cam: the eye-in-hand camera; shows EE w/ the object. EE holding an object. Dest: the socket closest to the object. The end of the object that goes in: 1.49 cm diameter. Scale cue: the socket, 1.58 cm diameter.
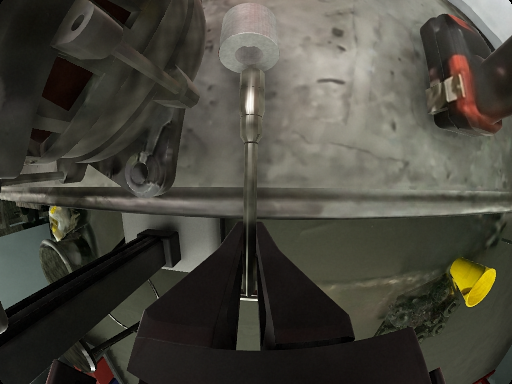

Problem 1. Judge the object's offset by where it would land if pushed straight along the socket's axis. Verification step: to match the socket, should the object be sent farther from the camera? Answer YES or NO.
NO
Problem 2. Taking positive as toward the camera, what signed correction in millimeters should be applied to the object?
+14.6 mm
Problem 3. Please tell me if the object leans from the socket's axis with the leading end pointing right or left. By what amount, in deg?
Right, 1°
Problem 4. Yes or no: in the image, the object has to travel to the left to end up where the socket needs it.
Yes
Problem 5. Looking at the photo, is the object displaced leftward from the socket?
No
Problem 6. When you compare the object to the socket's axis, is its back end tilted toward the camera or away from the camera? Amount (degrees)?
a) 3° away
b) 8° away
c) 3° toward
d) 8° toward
b
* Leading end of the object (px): [252, 73]
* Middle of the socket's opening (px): [248, 55]
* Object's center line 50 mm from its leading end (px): [250, 151]
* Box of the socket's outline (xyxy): [234, 45, 263, 64]
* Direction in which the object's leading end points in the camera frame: [0.01, -1.00, 0.03]
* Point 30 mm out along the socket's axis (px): [248, 96]
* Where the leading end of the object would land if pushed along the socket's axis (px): [252, 71]
